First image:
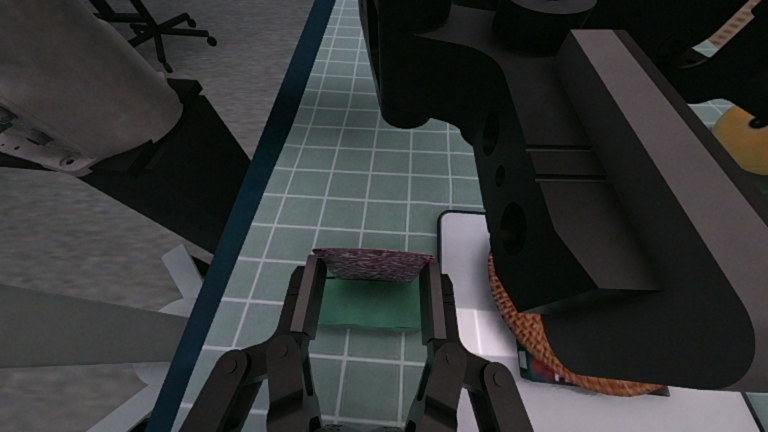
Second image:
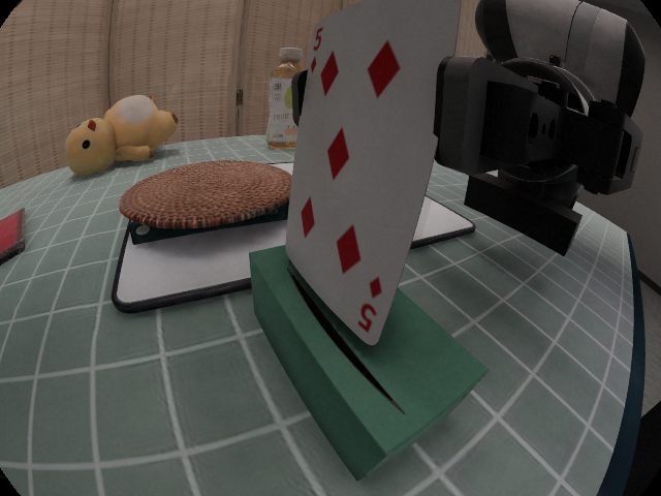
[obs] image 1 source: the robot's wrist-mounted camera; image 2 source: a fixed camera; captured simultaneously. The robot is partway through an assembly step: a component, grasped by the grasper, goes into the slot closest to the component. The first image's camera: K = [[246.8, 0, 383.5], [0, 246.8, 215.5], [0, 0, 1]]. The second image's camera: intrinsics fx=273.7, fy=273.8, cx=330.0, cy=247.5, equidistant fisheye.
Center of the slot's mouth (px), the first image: [358, 278]
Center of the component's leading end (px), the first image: [373, 280]
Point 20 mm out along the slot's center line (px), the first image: [355, 270]
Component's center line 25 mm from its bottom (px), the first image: [373, 274]
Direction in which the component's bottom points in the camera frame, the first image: [-0.04, 0.39, 0.92]
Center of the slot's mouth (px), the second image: [329, 329]
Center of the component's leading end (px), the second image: [317, 291]
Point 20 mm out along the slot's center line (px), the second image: [337, 277]
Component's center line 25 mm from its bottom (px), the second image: [329, 217]
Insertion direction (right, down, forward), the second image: [-0.10, 0.84, 0.53]
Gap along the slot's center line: 5 mm
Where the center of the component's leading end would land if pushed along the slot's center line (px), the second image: [316, 302]
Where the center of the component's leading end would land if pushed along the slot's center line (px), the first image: [373, 281]
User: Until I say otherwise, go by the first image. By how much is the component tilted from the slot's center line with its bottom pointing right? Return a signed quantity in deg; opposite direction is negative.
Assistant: -1
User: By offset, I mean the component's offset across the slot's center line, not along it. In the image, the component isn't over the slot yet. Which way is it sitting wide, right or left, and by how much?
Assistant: Right, 10 mm
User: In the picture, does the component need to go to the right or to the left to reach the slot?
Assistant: It needs to go to the left.
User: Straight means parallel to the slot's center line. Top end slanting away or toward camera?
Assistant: toward
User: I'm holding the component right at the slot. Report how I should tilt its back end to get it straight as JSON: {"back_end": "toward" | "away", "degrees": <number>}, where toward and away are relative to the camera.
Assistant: {"back_end": "away", "degrees": 6}
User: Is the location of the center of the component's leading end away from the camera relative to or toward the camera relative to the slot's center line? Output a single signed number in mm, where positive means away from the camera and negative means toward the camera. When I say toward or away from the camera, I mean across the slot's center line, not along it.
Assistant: -6
